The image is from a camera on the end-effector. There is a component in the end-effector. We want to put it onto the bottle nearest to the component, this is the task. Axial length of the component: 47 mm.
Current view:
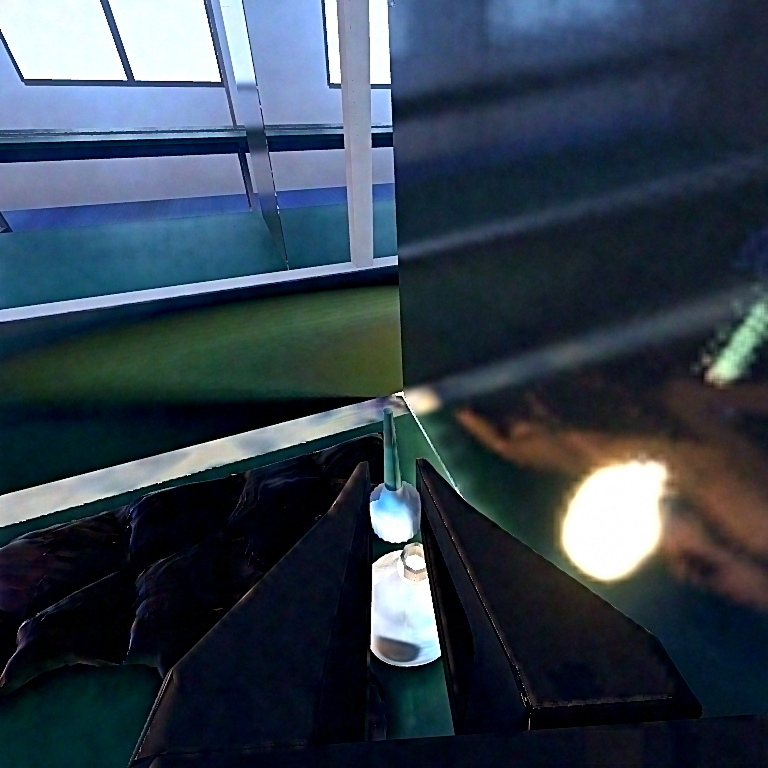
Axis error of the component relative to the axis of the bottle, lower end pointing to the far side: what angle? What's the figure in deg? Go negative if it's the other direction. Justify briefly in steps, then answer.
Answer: If it were straight, the component would be seen about 30° from end-on
It's seen about 31° from end-on
Its rear end leans 31 - 30 = 1° to the far side, so its lower end points to the near side
Final answer: -1
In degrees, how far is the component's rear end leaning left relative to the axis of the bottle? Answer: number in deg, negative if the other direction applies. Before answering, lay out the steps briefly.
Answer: Lower end at (396, 519)
30 mm back along its center line: (391, 456)
If it were straight, that would be at (398, 458)
The difference has a component of 8.0 px left
At about 3.76 px/mm, that's 8.0 / 3.76 = 2.1 mm
Its rear end leans asin(2.1 / 30) = 4° that way, so its lower end points right
Final answer: 4
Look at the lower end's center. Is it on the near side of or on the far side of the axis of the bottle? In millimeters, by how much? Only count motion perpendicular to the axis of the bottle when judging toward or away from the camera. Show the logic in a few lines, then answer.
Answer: Lower end at (396, 519), bottle at (416, 557)
Gap along the axis ≈ 34.4 mm
Pushed straight on, it lands at (393, 567)
Its miss has a component of 12.5 px to the near side
Scale that way ≈ 2.65 px/mm
Offset = 12.5 / 2.65 = 4.7 mm
Final answer: 4.7 mm to the near side
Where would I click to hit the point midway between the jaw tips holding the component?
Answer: (392, 474)
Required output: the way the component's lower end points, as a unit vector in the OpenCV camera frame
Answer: [0.06, 0.79, 0.61]
